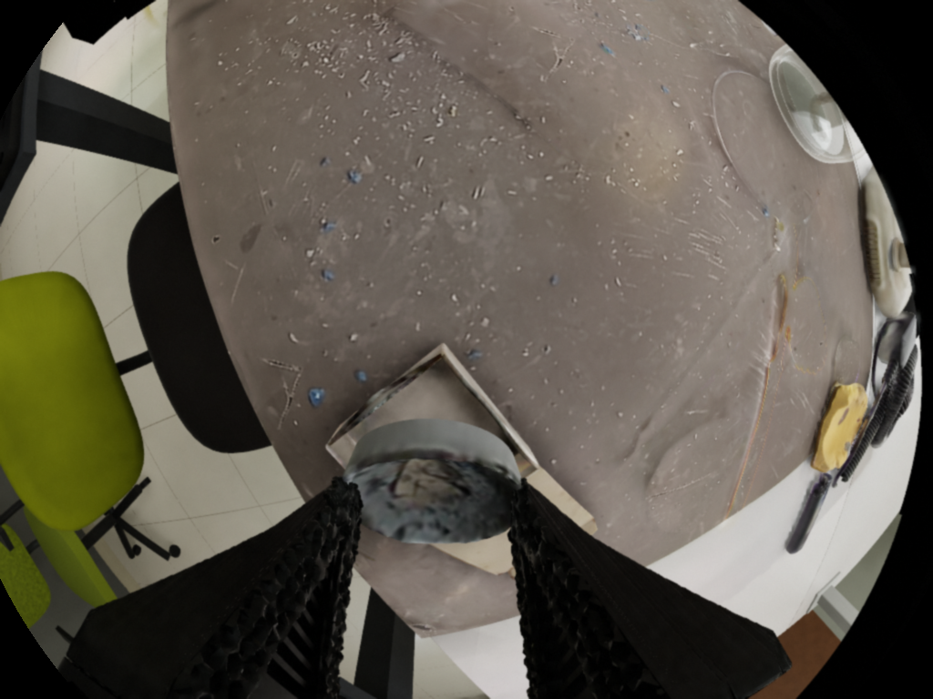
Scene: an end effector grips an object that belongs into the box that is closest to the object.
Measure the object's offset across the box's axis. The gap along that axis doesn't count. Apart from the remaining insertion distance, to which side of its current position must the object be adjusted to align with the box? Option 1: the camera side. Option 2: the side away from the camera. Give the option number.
2

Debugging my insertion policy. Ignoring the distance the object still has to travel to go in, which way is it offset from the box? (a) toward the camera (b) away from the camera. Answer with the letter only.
a

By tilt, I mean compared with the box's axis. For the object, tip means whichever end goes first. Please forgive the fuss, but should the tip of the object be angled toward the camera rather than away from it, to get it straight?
No

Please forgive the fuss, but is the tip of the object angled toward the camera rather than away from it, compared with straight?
Yes

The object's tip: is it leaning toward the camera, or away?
toward
